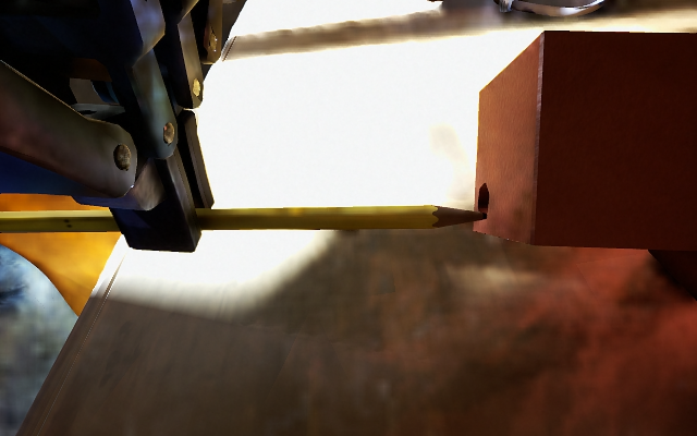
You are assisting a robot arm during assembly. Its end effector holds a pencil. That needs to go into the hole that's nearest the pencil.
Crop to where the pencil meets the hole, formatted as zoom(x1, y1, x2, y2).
zoom(400, 150, 560, 310)
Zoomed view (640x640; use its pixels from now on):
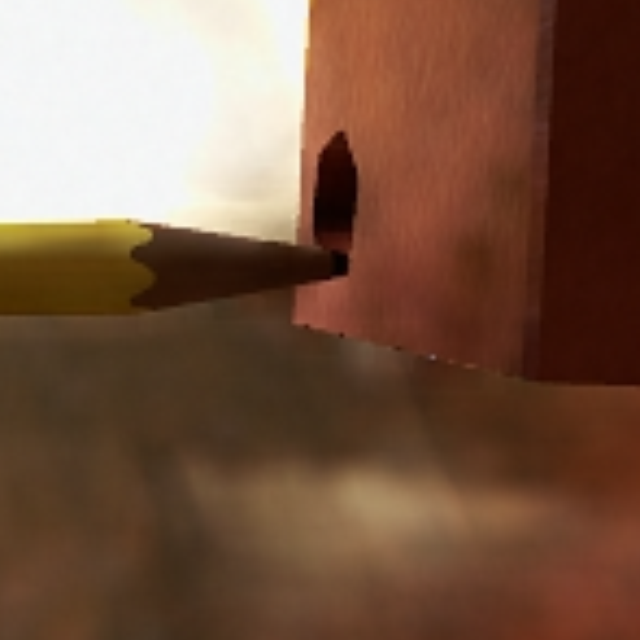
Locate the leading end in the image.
(350, 264)
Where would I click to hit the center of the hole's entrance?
(334, 202)
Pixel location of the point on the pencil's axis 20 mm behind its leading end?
(87, 267)
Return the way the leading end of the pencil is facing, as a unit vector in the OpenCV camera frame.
[1.00, -0.01, -0.09]
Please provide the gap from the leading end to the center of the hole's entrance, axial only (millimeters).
1.2 mm
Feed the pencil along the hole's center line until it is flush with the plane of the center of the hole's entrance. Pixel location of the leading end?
(366, 264)
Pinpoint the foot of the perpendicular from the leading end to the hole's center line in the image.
(319, 202)
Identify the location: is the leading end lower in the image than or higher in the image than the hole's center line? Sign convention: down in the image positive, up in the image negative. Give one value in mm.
4.8
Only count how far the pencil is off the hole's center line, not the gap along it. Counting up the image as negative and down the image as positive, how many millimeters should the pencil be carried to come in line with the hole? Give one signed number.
-4.8 mm
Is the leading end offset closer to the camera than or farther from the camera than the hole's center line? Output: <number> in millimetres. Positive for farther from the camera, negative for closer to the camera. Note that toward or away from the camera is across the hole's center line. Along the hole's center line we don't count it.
-8.6
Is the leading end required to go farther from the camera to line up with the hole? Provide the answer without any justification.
Yes
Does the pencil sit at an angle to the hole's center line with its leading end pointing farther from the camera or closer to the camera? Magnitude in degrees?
Closer, 3 degrees
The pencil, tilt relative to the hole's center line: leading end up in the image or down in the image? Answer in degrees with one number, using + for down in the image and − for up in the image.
-3
